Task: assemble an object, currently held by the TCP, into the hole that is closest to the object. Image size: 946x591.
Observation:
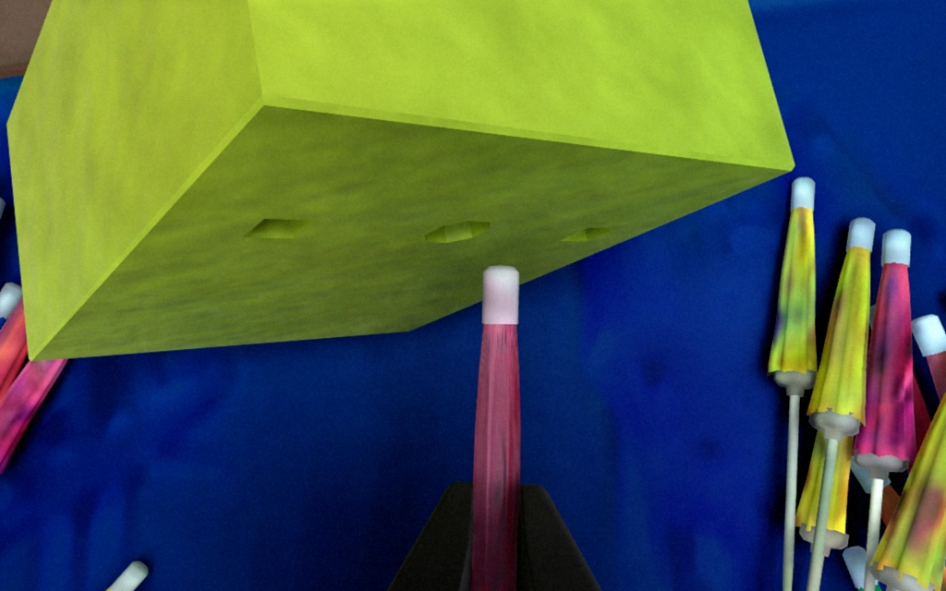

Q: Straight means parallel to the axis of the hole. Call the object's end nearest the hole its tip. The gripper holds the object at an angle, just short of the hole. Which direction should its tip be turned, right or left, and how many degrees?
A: Left, 13 degrees
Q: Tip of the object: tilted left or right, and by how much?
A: Right by 13°
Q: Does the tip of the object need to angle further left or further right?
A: Further left
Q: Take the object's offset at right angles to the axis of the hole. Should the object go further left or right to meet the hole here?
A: left
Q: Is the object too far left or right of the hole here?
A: right
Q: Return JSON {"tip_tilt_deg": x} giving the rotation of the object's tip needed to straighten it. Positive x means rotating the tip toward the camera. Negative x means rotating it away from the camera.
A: {"tip_tilt_deg": -10}
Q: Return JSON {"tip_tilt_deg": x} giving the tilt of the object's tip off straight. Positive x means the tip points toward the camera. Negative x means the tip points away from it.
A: {"tip_tilt_deg": 10}
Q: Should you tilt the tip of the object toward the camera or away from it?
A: away
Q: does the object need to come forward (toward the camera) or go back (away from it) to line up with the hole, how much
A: forward, 2.2 mm
